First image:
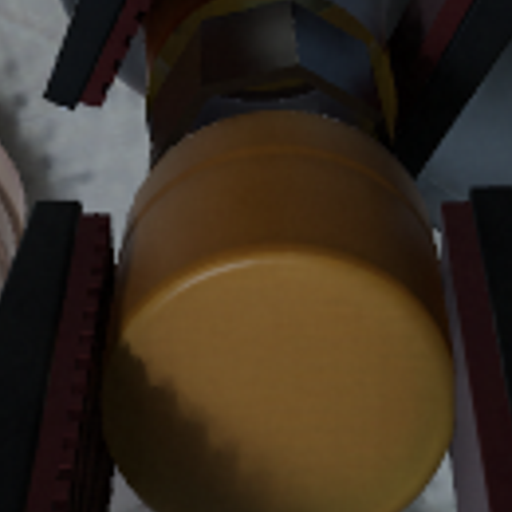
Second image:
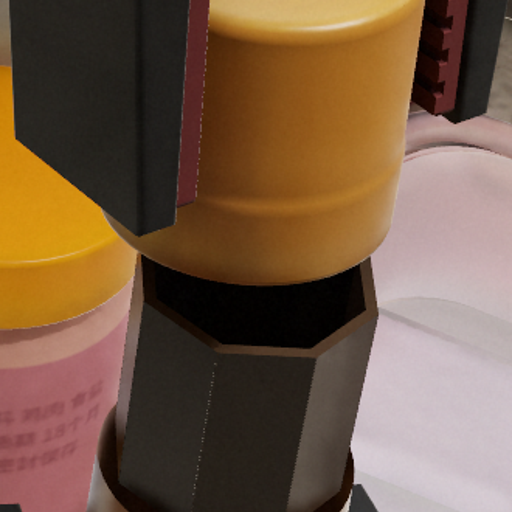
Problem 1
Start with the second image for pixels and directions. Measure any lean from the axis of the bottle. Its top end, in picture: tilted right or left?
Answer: left

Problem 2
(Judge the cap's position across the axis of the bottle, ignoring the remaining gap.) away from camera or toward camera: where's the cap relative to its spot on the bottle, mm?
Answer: away from camera, 3 mm

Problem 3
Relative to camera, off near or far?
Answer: Far

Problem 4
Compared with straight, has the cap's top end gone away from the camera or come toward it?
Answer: Away

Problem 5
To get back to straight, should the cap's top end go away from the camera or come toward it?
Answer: Toward

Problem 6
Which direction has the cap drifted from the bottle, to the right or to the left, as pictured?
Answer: It has drifted to the left.

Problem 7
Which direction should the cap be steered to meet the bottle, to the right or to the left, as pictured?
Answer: It should be steered to the right.

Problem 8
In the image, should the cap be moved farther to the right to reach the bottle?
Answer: Yes
